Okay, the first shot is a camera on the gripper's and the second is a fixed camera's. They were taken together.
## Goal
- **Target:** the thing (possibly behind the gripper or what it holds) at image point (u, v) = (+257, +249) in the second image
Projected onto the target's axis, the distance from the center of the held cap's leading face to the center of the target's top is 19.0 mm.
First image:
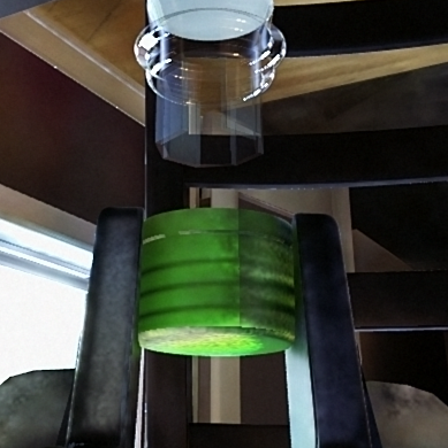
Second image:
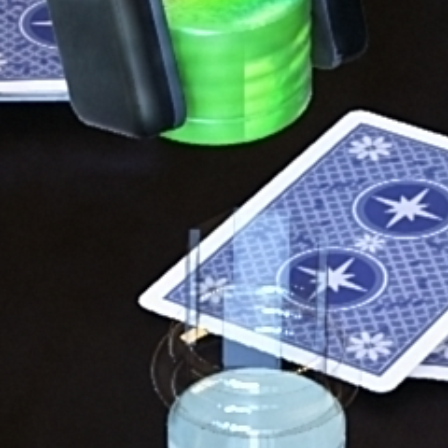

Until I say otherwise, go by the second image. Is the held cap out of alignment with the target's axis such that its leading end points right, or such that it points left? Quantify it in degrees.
0°

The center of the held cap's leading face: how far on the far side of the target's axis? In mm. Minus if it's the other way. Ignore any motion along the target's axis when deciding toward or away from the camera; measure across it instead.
+9.6

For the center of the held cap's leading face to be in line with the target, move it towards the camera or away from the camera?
Towards

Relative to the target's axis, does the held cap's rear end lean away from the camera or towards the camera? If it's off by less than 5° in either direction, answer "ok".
ok

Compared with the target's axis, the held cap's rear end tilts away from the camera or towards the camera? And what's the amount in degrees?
Away, 1°
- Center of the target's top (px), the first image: [210, 148]
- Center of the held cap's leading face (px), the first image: [214, 232]
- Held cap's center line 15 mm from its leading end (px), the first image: [214, 327]
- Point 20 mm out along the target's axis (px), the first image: [210, 255]
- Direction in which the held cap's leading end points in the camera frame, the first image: [0.02, -0.90, 0.43]
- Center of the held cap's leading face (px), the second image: [215, 93]
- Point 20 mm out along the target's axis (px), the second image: [258, 126]
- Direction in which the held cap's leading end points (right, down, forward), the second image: [0.02, 0.76, 0.65]
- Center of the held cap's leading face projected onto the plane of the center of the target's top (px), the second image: [215, 208]
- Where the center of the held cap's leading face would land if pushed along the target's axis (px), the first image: [213, 124]
